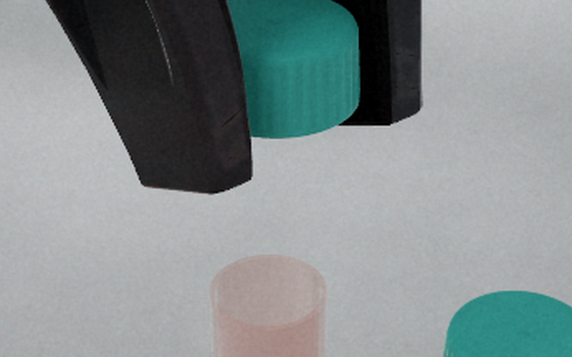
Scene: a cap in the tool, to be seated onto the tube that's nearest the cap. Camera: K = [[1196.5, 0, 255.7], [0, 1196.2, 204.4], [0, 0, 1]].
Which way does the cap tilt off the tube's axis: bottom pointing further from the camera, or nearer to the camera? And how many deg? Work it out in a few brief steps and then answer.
Bottom at [276, 96]
10 mm back along its center line: [276, 25]
If it were straight, that would be at [276, 26]
The difference has a component of 0.2 px further from the camera
At about 3.62 px/mm, that's 0.2 / 3.62 = 0.1 mm
Its back end leans asin(0.1 / 10) = 1° that way, so its bottom points nearer to the camera
Answer: 1° nearer
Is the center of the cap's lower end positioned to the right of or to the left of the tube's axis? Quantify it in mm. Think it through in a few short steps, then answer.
Bottom at [276, 96], tube at [268, 289]
Gap along the axis ≈ 30.6 mm
Pushed straight on, it lands at [276, 284]
Its miss has a component of 7.9 px to the right
Scale that way ≈ 7.03 px/mm
Offset = 7.9 / 7.03 = 1.1 mm
Answer: 1.1 mm right
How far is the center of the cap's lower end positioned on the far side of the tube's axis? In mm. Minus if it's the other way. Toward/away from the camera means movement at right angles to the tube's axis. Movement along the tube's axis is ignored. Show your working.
Bottom at [276, 96], tube at [268, 289]
Gap along the axis ≈ 30.6 mm
Pushed straight on, it lands at [276, 284]
Its miss has a component of 5.8 px further from the camera
Scale that way ≈ 4.4 px/mm
Offset = 5.8 / 4.4 = 1.3 mm
Answer: 1.3
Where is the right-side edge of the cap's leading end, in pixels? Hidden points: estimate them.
[359, 96]
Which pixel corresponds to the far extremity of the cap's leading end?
[276, 58]
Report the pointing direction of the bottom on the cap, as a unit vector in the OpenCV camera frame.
[0.01, 0.83, 0.56]
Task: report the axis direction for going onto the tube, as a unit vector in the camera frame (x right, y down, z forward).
[0.01, 0.82, 0.57]
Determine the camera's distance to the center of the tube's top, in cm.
17.0 cm
